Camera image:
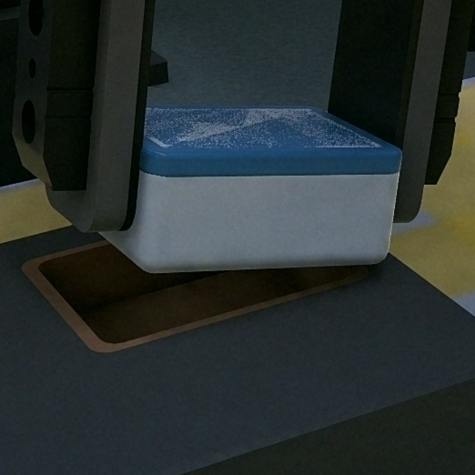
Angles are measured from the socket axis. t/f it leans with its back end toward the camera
false
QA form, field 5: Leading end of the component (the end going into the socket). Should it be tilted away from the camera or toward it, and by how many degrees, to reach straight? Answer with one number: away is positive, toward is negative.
10°
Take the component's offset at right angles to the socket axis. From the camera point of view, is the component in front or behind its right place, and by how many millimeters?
In front, 3.4 mm
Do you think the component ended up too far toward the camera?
Yes
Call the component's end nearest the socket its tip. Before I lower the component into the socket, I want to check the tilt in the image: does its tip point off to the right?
No
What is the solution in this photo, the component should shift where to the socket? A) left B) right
A
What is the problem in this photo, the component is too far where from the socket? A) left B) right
B
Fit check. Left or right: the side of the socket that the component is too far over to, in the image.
Right
